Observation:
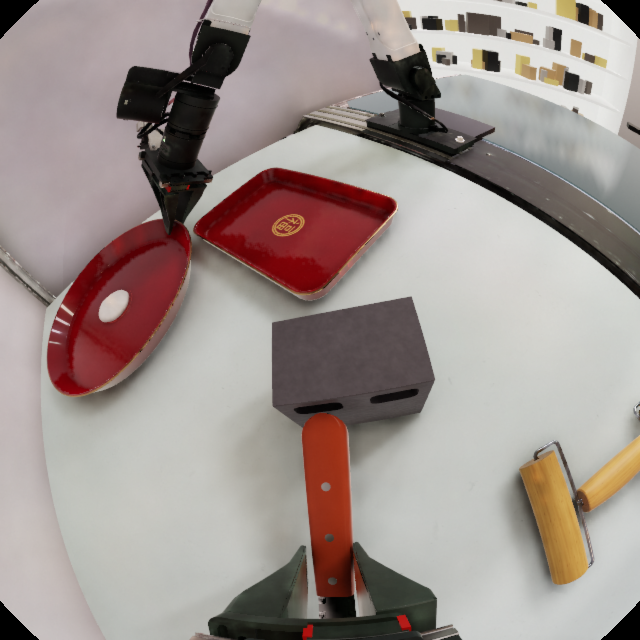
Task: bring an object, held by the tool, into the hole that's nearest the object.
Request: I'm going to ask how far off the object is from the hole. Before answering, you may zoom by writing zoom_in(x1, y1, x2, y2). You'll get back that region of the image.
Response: zoom_in(200, 340, 440, 580)
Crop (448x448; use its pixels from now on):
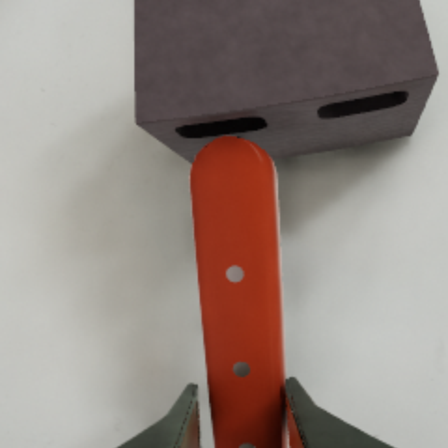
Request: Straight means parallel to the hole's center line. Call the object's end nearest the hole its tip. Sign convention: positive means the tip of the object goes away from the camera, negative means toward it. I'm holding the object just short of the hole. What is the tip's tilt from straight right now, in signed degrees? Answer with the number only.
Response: -6
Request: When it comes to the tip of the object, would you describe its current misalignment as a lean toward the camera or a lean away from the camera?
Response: Toward
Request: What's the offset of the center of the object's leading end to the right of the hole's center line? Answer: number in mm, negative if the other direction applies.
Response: 3
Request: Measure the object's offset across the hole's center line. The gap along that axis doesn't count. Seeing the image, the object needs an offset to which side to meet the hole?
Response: The left
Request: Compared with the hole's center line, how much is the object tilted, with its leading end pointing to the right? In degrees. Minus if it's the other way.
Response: 1
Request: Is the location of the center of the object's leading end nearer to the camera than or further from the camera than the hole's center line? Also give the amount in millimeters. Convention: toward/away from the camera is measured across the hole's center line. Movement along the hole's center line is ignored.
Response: Can't tell exactly from this view: somewhere between 4 mm nearer and 6 mm further. A closer look or another angle would help.
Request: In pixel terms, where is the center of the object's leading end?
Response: (230, 138)
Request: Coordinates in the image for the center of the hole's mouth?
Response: (221, 128)
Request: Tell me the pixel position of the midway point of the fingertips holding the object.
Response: (247, 420)
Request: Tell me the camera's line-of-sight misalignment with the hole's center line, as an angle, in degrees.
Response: 74°
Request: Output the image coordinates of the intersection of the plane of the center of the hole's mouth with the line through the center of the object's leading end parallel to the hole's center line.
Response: (229, 127)
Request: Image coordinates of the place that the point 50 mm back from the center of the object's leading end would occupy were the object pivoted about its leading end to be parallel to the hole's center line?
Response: (244, 294)
